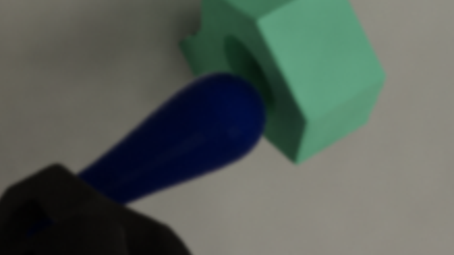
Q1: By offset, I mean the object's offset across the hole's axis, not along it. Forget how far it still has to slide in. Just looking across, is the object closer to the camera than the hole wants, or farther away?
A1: closer

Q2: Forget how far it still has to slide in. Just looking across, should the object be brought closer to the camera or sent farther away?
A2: farther away

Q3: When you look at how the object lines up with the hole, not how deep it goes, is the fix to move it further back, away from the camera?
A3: Yes

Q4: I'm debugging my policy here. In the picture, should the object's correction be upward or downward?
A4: Upward

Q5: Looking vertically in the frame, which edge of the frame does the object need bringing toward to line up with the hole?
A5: The top edge

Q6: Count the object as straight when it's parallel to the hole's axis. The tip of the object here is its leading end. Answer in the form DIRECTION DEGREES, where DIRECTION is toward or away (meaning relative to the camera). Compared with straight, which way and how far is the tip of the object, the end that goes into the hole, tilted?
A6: toward 13

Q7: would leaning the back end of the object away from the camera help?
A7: no
